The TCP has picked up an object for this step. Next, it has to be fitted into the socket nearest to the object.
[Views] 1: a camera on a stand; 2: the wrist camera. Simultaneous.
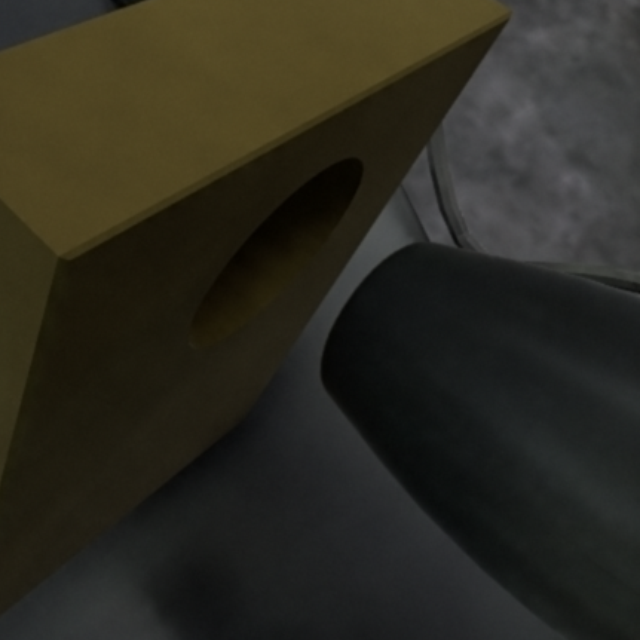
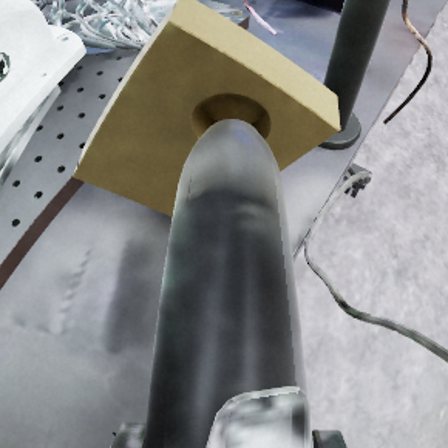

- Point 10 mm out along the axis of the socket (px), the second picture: (228, 138)
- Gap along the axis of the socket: 16.6 mm
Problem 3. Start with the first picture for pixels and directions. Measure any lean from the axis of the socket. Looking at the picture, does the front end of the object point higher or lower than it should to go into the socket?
lower
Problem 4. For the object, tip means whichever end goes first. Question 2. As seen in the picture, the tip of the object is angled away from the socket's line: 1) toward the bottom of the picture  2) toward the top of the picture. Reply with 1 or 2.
1
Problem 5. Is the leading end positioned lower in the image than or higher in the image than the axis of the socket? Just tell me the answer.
Higher
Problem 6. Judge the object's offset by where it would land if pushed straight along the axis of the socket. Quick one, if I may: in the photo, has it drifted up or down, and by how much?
Up, 2.8 mm
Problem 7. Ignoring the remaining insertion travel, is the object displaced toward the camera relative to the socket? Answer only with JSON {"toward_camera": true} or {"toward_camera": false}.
{"toward_camera": true}
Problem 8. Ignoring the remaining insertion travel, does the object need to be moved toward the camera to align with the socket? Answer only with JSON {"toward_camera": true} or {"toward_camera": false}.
{"toward_camera": false}
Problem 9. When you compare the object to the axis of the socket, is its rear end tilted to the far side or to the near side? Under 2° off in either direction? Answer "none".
Near side
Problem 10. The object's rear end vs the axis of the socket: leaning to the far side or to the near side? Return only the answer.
Near side
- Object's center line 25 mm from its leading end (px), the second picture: (230, 174)
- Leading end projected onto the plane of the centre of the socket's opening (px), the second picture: (234, 118)
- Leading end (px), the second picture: (231, 142)
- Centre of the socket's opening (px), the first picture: (276, 258)
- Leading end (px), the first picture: (372, 314)
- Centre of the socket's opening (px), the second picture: (230, 124)
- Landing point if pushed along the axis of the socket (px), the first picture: (284, 240)
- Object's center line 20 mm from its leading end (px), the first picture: (503, 397)
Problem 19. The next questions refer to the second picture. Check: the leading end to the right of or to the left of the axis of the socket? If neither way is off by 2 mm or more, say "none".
none
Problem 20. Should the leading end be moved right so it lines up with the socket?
No
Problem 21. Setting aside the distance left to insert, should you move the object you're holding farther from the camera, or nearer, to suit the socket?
Farther
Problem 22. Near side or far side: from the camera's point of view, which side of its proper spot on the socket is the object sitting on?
Near side
